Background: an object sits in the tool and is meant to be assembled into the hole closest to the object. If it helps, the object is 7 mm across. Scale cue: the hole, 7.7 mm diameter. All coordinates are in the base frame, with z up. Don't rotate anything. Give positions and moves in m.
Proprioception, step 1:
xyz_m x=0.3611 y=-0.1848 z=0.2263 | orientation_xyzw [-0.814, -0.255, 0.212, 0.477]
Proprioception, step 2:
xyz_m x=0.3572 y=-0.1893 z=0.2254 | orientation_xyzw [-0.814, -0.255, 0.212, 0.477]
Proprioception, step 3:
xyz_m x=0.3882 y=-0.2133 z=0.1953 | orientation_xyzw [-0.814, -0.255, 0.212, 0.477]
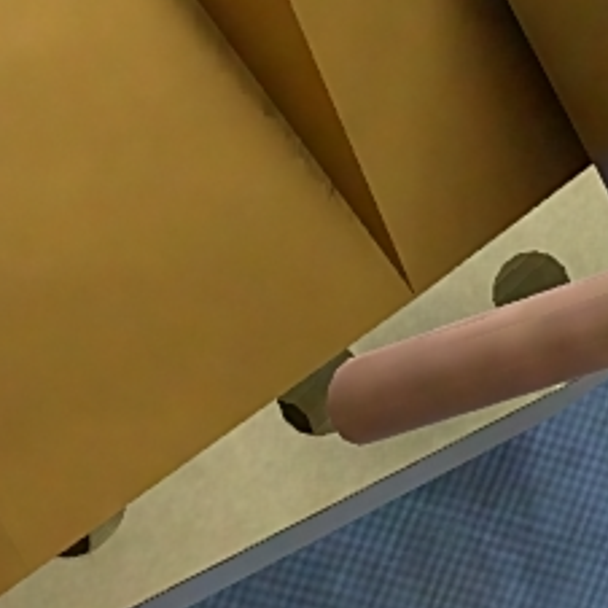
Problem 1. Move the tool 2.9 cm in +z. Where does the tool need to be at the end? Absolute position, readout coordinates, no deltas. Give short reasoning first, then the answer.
Now at x=0.3882 y=-0.2133 z=0.1953
Move by x=0.0000 y=0.0000 z=0.0290
x: 0.3882 + 0.0000 = 0.3882
y: -0.2133 + 0.0000 = -0.2133
z: 0.1953 + 0.0290 = 0.2243
Final answer: x=0.3882 y=-0.2133 z=0.2243
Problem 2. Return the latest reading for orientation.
[-0.814, -0.255, 0.212, 0.477]
